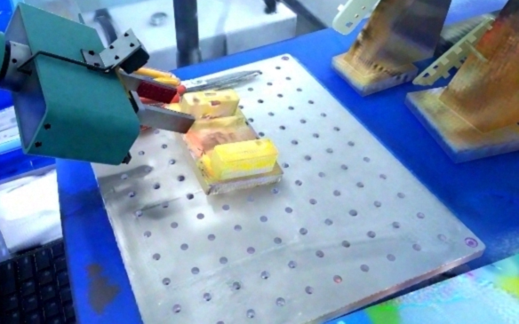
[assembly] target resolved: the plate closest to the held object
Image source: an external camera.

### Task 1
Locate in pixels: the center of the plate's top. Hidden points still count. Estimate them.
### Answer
[244, 167]
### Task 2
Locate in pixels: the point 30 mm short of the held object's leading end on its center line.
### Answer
[225, 122]
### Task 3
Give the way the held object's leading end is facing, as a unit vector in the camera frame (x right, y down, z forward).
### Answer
[-0.16, 0.77, 0.61]
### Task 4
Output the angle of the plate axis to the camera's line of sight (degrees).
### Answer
44 deg
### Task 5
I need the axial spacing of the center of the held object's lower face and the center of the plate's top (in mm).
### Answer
17.6 mm
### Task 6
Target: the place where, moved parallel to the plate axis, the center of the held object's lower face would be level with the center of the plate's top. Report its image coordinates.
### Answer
[219, 159]
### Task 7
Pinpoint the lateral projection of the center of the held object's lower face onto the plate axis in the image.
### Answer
[244, 153]
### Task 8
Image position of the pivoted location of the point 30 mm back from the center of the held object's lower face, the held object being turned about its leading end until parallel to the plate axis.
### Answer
[218, 122]
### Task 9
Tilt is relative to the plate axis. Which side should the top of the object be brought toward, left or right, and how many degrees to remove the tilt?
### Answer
Left, 13°
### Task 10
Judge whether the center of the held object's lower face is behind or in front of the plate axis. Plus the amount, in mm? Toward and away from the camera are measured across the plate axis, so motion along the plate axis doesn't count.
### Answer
behind, 9.7 mm
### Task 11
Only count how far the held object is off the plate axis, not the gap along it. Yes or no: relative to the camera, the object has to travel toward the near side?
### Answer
Yes
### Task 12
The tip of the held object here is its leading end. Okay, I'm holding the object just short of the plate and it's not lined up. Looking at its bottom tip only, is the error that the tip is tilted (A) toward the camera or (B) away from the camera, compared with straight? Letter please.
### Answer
A
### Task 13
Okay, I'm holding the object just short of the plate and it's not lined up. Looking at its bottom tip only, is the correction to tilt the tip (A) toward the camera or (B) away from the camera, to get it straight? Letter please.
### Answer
B
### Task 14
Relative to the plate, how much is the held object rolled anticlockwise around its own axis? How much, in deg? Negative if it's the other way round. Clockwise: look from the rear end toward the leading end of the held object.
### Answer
0
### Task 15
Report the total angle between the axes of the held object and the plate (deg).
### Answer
13 deg
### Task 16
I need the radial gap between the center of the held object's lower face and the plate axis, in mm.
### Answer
25.9 mm
